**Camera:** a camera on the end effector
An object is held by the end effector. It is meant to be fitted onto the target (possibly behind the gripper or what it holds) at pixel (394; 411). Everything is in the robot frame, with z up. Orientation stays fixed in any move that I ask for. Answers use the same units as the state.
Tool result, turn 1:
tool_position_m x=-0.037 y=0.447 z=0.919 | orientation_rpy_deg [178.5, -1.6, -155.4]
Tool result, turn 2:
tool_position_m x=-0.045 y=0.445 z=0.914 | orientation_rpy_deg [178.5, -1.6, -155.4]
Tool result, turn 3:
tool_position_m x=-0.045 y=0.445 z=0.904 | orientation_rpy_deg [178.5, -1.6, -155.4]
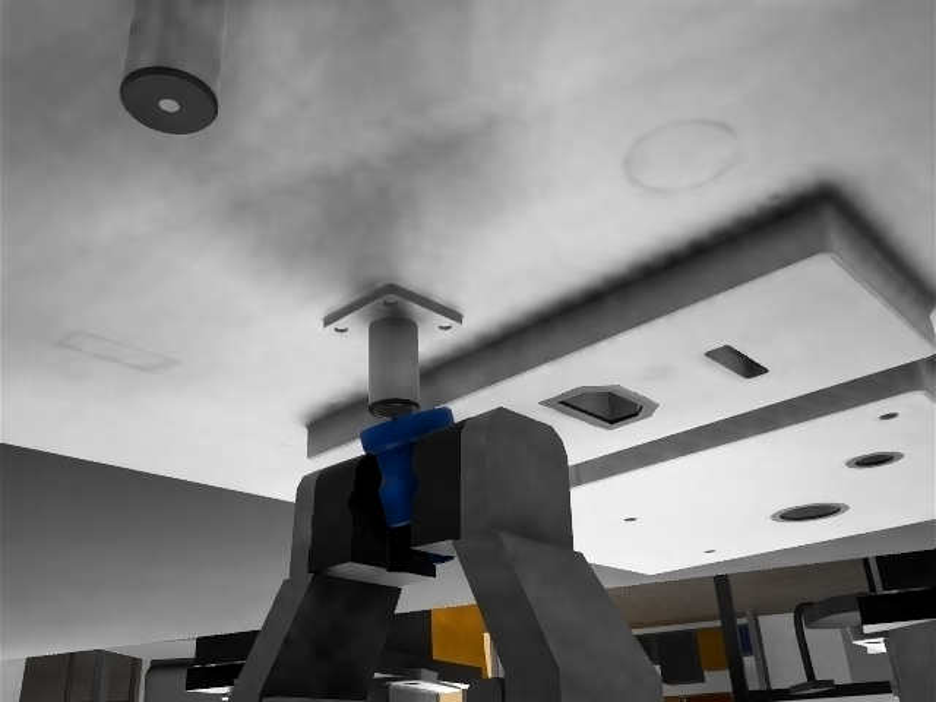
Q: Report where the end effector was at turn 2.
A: x=-0.045 y=0.445 z=0.914
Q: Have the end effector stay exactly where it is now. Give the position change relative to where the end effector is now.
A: x=0.000 y=0.000 z=0.000
